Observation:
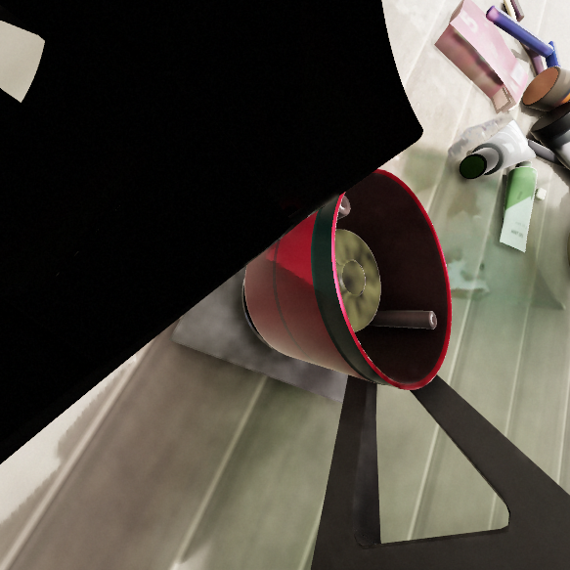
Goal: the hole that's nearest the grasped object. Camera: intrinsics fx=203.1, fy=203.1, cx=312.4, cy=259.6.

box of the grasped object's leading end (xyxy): [243, 221, 352, 357]
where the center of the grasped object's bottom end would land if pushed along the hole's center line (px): (302, 285)
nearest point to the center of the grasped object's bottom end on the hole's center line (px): (312, 292)
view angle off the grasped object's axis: 37.9 degrees
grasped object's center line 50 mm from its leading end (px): (407, 268)
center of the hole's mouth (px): (305, 292)
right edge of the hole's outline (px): (360, 291)

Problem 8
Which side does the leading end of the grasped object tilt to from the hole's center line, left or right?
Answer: left

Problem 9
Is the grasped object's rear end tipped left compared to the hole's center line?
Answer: no

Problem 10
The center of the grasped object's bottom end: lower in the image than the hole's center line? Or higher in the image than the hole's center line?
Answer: higher
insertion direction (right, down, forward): [-0.26, 0.14, 0.95]

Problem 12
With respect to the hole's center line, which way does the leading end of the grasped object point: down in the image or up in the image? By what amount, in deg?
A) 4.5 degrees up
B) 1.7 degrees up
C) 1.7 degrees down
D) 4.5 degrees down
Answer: D

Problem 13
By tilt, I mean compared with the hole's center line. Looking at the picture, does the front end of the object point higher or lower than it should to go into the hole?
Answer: lower
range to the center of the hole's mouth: 11.5 cm

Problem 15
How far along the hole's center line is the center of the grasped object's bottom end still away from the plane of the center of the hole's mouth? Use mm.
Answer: Unclear from nearly end-on: roughly 7 to 19 mm. A side view would settle it.

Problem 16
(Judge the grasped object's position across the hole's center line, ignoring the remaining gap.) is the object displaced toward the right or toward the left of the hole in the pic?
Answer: toward the left

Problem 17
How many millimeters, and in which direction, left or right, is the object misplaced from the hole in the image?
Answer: 1.6 mm, left
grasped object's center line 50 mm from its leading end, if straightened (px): (356, 280)
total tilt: 23.6 degrees
